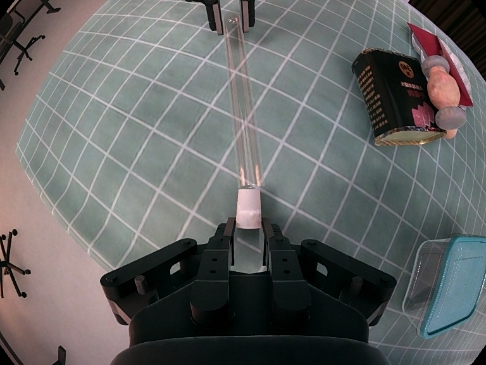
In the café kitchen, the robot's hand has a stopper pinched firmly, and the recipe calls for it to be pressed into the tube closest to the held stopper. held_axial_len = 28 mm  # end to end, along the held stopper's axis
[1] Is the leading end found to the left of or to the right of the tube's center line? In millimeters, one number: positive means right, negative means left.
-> -1.9
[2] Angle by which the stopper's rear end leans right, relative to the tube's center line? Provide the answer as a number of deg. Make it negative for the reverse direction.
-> -7
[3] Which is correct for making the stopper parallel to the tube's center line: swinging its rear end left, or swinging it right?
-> Right
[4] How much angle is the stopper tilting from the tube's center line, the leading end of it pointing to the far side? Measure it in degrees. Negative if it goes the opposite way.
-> -1
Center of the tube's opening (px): [251, 186]
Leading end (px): [249, 189]
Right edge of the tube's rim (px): [263, 185]
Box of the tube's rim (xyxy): [239, 184, 263, 188]
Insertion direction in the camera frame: [-0.10, -0.99, 0.11]
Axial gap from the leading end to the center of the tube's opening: 1.8 mm
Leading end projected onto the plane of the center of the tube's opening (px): [248, 186]
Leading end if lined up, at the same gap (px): [251, 189]
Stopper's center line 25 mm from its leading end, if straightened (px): [252, 222]
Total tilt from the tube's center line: 7 degrees
